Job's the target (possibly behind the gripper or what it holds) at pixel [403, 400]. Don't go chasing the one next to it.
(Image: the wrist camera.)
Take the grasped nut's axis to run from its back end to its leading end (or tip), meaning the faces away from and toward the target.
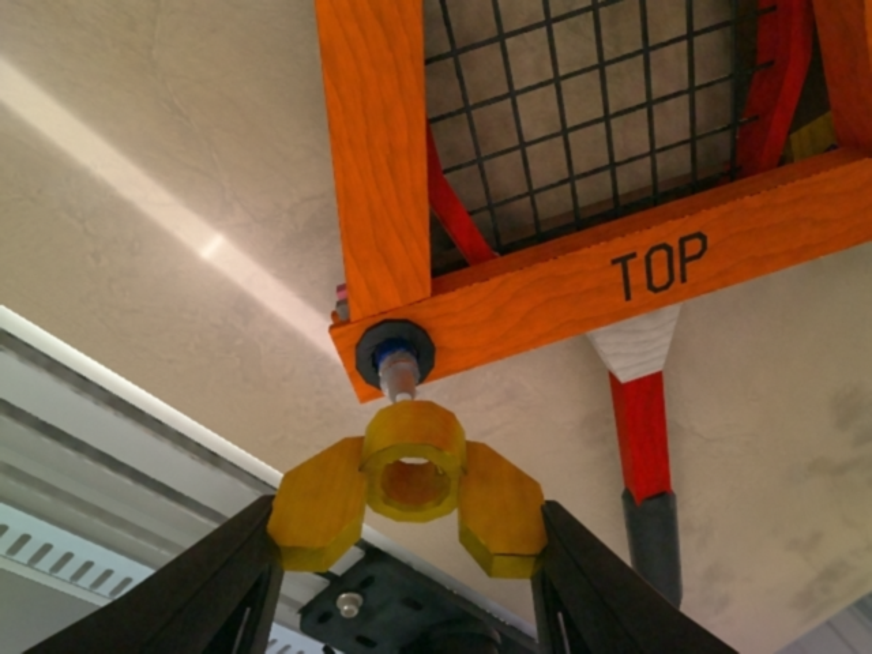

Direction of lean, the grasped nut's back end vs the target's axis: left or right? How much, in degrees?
9° left
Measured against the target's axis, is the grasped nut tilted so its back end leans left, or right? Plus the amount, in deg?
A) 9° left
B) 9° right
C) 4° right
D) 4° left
A
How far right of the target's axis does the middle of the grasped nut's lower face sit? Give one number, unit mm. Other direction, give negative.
1
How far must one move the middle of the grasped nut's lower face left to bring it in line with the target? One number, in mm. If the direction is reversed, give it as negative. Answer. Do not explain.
1
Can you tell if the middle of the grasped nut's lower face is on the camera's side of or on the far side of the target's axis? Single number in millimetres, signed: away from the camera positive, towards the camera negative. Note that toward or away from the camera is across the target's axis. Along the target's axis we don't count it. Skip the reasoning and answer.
-6
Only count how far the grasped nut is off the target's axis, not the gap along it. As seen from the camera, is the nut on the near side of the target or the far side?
near
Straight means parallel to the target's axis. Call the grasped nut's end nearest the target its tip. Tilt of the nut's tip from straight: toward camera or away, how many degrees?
Toward, 2°
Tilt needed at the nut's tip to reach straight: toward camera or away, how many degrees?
Away, 2°
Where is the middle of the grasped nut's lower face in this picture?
[415, 438]
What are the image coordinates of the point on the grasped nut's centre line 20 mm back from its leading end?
[411, 510]
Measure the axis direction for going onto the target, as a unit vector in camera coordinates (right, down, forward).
[-0.16, -0.42, 0.89]
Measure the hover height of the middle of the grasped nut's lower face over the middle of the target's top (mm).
25
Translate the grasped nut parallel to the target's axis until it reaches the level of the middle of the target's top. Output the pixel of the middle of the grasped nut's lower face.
[404, 380]
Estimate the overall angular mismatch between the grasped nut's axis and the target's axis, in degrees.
10
